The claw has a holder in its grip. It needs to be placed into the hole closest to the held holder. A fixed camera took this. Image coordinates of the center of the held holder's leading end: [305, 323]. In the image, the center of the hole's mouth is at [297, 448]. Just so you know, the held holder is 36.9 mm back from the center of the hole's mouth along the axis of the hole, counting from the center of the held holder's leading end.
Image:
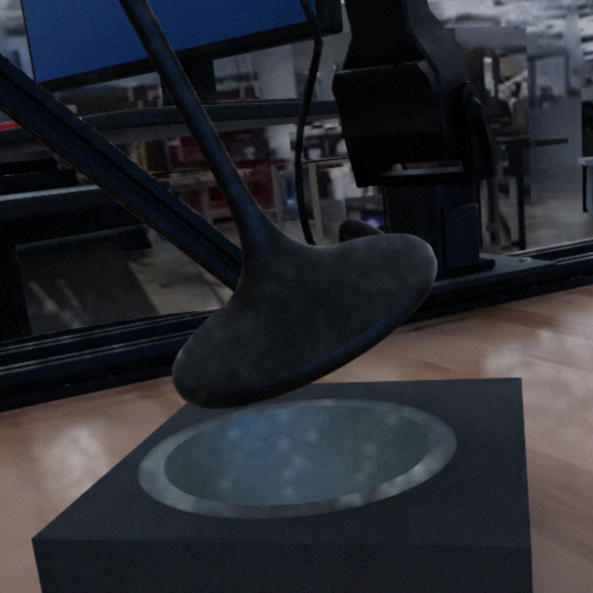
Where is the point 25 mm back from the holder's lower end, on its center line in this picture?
[257, 233]
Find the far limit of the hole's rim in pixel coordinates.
[294, 407]
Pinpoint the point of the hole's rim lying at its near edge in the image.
[301, 503]
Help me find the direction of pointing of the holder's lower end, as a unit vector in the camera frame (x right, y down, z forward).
[0.44, 0.81, 0.38]
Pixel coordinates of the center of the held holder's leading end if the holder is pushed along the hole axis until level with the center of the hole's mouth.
[320, 465]
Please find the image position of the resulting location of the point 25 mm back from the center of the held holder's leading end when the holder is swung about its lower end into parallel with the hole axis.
[295, 219]
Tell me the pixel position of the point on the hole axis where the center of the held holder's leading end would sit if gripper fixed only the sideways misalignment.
[282, 314]
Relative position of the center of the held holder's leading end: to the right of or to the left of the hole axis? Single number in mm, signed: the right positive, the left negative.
6
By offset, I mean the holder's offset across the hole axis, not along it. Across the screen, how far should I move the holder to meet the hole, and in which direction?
6 mm to the left
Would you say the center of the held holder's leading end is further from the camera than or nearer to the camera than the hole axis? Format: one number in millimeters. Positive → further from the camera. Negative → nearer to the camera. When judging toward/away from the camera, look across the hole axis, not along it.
-14
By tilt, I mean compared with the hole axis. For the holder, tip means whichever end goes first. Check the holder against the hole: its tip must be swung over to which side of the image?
Left
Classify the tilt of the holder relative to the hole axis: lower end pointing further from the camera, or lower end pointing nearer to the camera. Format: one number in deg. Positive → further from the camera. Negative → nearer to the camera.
9
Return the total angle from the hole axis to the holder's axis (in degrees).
23°
